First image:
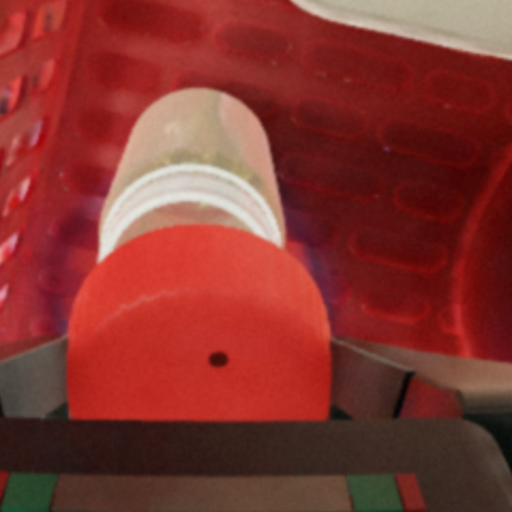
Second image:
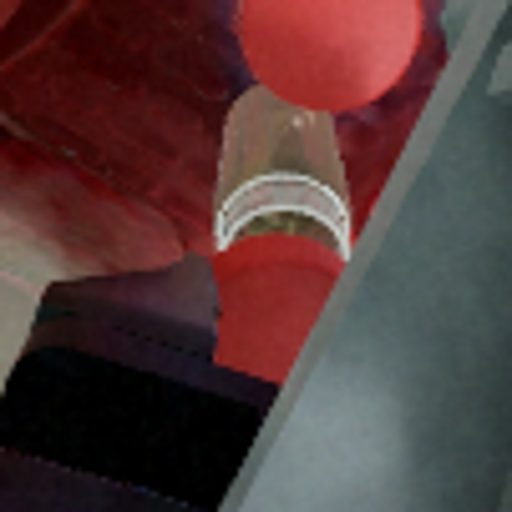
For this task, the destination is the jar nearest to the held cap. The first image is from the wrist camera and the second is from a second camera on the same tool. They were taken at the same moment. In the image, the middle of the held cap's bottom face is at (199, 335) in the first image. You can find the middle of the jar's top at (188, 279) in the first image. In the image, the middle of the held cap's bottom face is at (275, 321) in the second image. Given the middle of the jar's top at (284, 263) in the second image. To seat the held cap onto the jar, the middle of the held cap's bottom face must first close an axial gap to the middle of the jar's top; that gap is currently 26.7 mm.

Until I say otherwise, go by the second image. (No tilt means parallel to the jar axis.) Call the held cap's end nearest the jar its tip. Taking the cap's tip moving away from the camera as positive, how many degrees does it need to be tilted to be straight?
-11°
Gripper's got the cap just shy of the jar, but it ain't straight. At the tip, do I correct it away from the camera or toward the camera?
Toward
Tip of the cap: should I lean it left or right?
Right.
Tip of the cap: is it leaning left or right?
Left.
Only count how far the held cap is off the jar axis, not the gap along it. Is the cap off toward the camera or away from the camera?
toward the camera
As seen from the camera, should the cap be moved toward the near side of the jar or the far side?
far
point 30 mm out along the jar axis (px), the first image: (183, 345)
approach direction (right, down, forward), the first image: [0.06, -0.27, 0.96]
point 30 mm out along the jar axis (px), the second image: (286, 332)
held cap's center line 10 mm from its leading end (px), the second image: (279, 341)
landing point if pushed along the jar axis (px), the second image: (274, 261)
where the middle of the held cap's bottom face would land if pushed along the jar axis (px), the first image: (201, 278)
